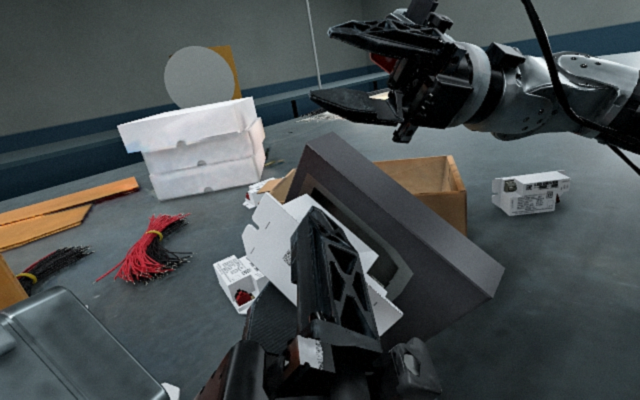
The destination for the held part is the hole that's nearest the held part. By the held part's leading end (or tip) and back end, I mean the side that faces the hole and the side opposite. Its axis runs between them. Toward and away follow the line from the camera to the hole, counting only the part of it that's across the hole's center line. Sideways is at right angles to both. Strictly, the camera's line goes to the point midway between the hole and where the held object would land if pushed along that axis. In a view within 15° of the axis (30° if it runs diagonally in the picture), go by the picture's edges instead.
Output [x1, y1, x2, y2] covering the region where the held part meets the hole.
[200, 130, 440, 370]
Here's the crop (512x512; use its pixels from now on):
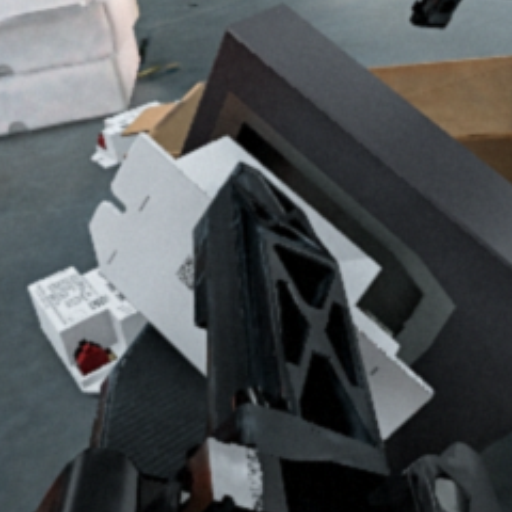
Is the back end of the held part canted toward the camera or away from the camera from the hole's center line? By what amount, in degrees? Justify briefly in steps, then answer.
If it were straight, the held part would be seen about 52° from end-on
It's seen about 35° from end-on
Its back end leans 52 - 35 = 17° toward the camera, so its leading end points away from the camera
Answer: Toward, 17°
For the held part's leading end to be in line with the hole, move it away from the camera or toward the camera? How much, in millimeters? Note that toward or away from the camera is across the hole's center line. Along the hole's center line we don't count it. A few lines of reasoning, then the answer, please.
Leading end at (281, 267), hole at (304, 248)
Gap along the axis ≈ 11.0 mm
Pushed straight in, it lands at (305, 246)
Its miss has a component of 1.8 px toward the camera
Scale that way ≈ 2.42 px/mm
Offset = 1.8 / 2.42 = 0.7 mm
Answer: Away, 0.7 mm
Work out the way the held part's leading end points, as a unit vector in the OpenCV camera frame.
[0.46, -0.25, 0.86]
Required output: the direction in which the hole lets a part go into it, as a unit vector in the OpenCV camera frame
[0.62, -0.39, 0.68]
